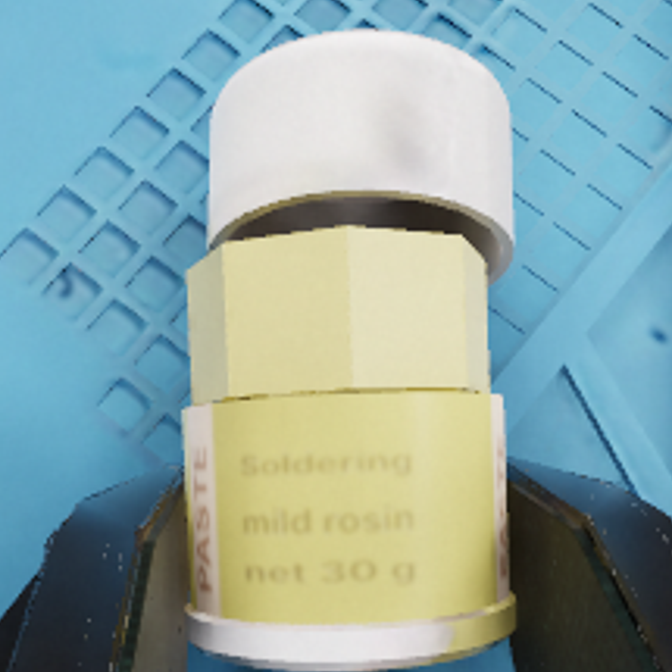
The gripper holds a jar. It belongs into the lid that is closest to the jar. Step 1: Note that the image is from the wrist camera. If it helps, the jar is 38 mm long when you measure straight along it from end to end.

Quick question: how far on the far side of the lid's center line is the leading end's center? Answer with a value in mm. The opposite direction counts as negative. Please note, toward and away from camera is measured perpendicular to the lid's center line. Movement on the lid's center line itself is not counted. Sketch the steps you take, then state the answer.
Leading end at (336, 265), lid at (359, 264)
Gap along the axis ≈ 4.4 mm
Pushed straight in, it lands at (336, 225)
Its miss has a component of 39.0 px towards the camera
Scale that way ≈ 3.97 px/mm
Offset = 39.0 / 3.97 = 9.8 mm
Answer: -9.8
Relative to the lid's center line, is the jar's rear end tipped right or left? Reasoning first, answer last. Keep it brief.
Leading end at (336, 265)
30 mm back along its center line: (347, 556)
If it were straight, that would be at (335, 557)
The difference has a component of 11.5 px right
At about 9.92 px/mm, that's 11.5 / 9.92 = 1.2 mm
Its rear end leans asin(1.2 / 30) = 2° that way, so its leading end points left
Answer: Right
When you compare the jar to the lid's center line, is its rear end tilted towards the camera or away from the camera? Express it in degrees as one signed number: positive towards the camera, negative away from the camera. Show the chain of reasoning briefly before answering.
If it were straight, the jar would be seen about 67° from end-on
It's seen about 78° from end-on
Its rear end leans 78 - 67 = 11° away from the camera, so its leading end points towards the camera
Answer: -11
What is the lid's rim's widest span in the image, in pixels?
282
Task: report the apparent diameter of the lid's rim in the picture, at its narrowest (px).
117
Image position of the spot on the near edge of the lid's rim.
(361, 195)
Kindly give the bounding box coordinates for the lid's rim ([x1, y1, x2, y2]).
[219, 196, 501, 313]
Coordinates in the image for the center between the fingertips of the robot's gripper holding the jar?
(337, 478)
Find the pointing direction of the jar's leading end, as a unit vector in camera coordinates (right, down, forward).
[-0.04, -1.00, -0.04]
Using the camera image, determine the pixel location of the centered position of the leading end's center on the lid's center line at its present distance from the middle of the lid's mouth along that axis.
(359, 301)
